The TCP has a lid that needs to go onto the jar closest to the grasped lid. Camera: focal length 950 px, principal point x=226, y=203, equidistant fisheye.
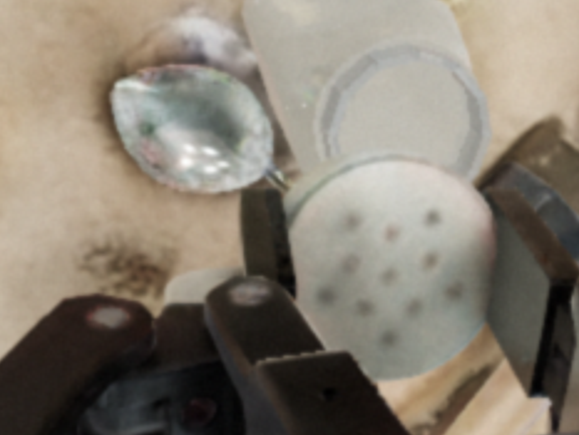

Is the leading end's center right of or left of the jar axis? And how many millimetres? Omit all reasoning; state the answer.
Left, 13.0 mm

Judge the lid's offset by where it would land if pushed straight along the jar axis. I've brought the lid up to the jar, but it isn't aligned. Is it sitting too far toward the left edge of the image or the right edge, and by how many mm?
The left edge, 13.0 mm

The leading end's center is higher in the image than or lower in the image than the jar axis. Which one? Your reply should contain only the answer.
Lower

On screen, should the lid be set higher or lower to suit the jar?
higher

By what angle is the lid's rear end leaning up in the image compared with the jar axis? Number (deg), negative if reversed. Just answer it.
12

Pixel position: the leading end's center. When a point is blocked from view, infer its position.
x=373, y=253

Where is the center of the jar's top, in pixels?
x=412, y=135

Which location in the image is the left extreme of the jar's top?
x=327, y=137

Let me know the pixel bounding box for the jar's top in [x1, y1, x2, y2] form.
[328, 51, 491, 215]

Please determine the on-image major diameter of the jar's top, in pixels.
169 px

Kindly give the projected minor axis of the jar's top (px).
154 px

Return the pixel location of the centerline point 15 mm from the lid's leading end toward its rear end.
x=389, y=271

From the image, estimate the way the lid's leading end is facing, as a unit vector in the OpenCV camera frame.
[-0.04, -0.16, 0.99]

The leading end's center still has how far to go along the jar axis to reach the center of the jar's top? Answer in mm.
23.7 mm

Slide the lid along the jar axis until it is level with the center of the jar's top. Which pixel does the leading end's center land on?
x=347, y=206
